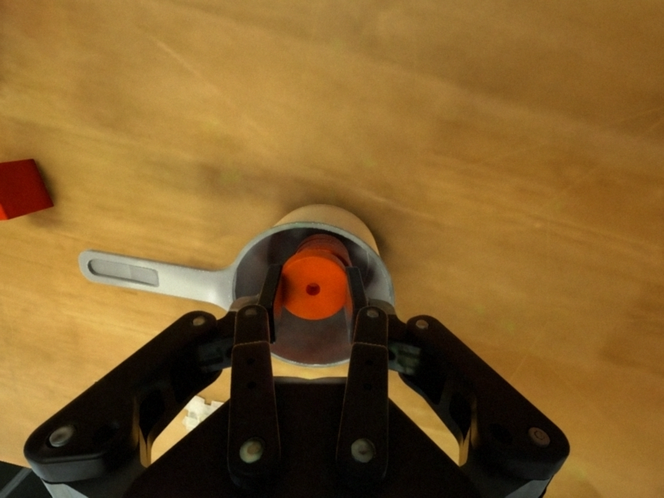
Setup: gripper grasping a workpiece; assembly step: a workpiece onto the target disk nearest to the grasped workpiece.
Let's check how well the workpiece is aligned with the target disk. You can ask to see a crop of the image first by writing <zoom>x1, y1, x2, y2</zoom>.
<zoom>250, 170, 410, 330</zoom>
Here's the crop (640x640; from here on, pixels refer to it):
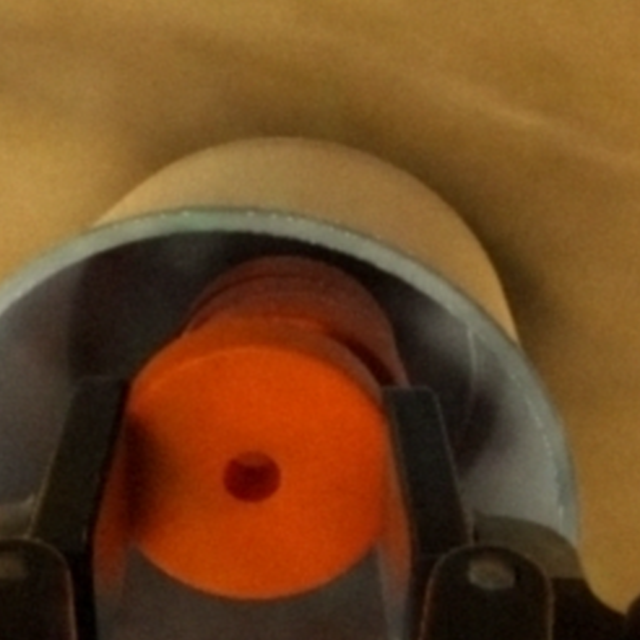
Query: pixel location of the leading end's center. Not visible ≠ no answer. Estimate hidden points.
(256, 442)
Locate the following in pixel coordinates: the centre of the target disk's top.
(284, 432)
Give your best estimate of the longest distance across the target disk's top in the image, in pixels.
252
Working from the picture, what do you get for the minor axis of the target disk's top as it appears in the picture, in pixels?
221
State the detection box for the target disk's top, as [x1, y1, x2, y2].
[159, 316, 409, 539]
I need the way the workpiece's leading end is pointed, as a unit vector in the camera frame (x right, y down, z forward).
[-0.03, -0.37, 0.93]
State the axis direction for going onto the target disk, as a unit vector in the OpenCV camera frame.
[0.08, -0.38, 0.92]
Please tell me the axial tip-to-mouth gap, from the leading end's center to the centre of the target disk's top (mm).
15.0
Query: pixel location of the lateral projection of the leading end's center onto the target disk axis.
(271, 483)
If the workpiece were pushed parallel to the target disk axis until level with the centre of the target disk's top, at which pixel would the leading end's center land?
(270, 394)
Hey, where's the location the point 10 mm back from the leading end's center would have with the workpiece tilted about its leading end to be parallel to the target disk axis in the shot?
(245, 479)
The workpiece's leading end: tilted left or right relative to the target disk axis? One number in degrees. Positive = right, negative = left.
-6.4
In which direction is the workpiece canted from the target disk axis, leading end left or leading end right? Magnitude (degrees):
6.4 deg left
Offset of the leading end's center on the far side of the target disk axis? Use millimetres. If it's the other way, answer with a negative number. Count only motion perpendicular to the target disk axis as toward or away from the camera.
-5.5
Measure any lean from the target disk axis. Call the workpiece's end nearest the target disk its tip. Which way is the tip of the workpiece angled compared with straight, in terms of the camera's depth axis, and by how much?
Away from the camera, 2.1°
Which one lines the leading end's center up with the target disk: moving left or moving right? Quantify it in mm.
3.4 mm right
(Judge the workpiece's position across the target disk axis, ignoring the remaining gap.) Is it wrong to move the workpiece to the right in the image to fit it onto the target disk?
No
